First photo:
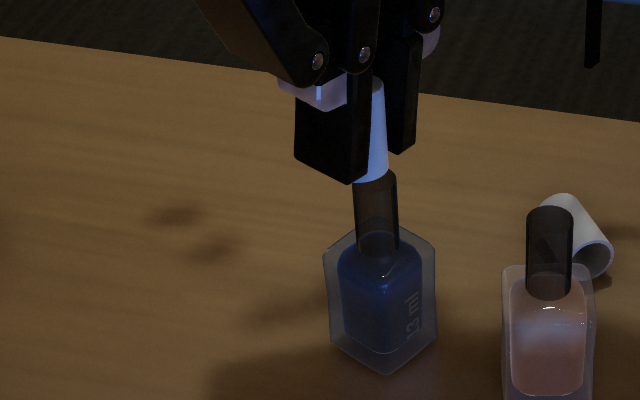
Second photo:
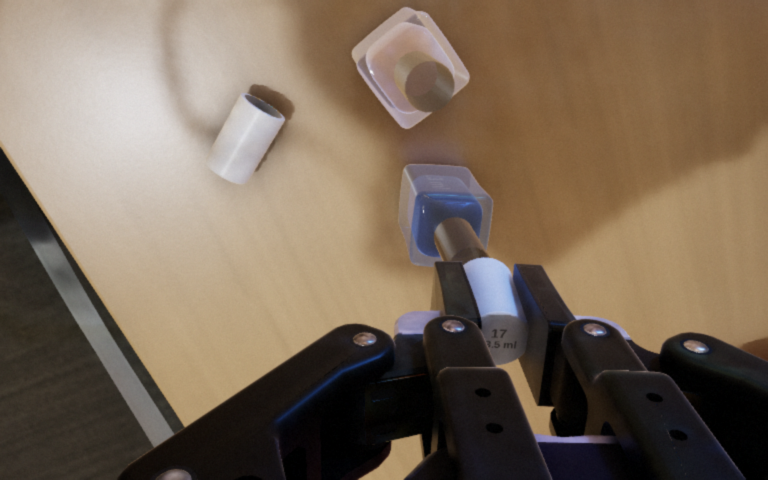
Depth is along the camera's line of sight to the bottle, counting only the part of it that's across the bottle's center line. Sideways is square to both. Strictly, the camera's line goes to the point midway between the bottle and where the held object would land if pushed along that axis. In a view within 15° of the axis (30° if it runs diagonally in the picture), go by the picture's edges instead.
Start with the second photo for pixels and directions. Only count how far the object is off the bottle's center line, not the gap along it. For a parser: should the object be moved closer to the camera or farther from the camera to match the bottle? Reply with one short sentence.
It should be moved closer to the camera.
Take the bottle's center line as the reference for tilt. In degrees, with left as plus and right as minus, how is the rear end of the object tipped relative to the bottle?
+7.0°
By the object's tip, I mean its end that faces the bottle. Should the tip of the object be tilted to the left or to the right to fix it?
The tip should be tilted to the left.
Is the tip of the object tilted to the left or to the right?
The tip is tilted to the right.
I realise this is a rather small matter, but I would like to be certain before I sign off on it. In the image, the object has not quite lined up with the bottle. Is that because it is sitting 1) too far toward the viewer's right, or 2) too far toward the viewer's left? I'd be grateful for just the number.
1
